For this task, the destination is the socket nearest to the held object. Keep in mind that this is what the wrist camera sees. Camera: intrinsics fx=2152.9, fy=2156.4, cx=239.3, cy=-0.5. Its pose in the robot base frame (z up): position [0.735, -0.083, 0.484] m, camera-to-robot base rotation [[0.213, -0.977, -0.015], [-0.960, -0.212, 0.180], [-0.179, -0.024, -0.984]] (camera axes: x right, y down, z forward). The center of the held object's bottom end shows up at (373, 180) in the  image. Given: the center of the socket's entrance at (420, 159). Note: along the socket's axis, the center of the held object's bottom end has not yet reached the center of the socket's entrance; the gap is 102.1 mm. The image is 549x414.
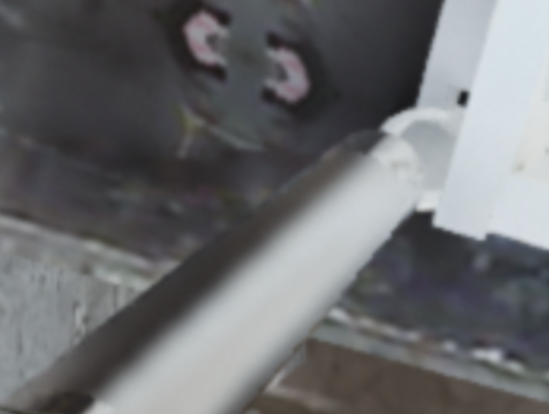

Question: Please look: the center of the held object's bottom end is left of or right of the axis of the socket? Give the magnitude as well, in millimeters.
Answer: Right, 2.7 mm
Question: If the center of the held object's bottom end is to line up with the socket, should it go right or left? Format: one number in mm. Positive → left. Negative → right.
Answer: +2.7
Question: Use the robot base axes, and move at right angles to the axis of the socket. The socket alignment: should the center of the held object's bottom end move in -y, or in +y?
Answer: +y
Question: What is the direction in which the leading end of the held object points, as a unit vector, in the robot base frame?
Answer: [0.09, -0.02, -1.00]
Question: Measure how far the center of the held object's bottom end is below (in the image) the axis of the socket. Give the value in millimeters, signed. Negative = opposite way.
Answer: -2.0
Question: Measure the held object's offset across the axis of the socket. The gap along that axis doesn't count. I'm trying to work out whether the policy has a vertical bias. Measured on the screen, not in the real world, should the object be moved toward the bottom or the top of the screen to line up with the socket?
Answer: Bottom
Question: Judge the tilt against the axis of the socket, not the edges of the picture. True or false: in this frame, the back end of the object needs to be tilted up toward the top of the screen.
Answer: True
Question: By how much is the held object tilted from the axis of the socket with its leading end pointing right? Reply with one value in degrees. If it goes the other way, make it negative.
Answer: +2
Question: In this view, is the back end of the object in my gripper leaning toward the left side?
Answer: Yes
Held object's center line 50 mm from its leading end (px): (315, 235)
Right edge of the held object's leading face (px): (424, 180)
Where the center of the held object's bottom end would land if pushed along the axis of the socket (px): (434, 150)
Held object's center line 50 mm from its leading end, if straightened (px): (328, 202)
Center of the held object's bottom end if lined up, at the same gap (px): (356, 192)
